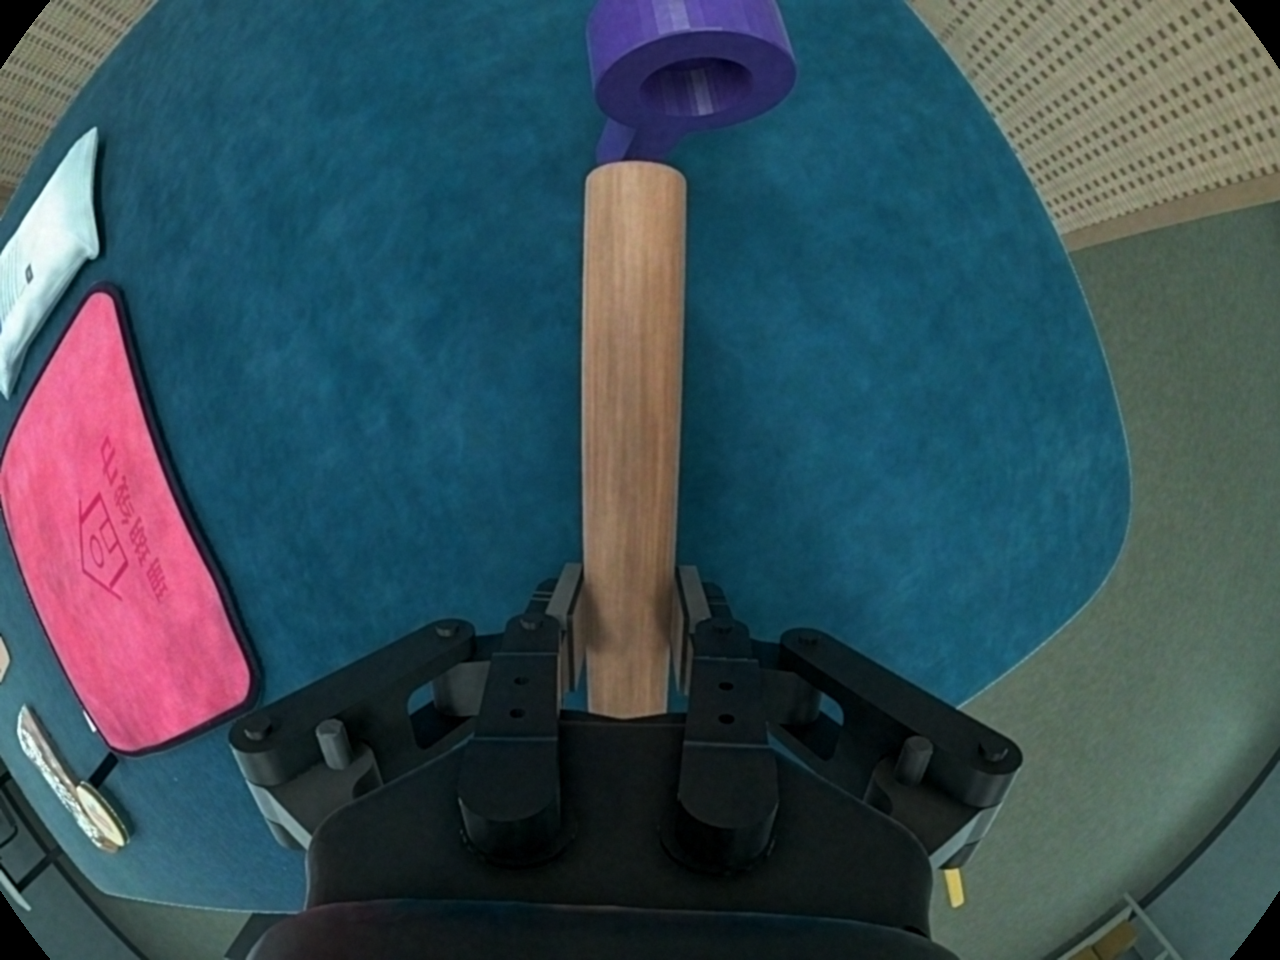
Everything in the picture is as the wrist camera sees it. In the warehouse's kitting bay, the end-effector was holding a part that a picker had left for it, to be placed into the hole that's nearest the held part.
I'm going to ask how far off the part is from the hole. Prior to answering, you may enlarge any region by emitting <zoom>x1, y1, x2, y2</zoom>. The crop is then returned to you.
<zoom>200, 10, 840, 650</zoom>
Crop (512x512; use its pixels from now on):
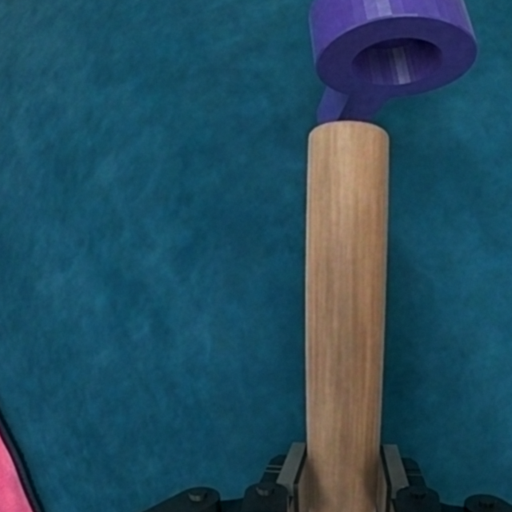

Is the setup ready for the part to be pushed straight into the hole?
Not yet. Swing the part's back end 9° to the right and 5° toward the viewer, pivoting on its leading end. Shift the part 18.9 mm to the right. Then slide it straight in.

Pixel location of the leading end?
(349, 130)

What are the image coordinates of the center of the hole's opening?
(397, 63)

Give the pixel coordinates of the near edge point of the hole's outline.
(396, 38)

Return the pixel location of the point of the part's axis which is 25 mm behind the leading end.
(347, 206)

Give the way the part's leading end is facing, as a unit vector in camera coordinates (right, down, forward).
[0.02, -0.96, -0.27]

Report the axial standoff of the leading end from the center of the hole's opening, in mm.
23.5

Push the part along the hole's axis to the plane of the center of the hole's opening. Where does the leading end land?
(340, 70)
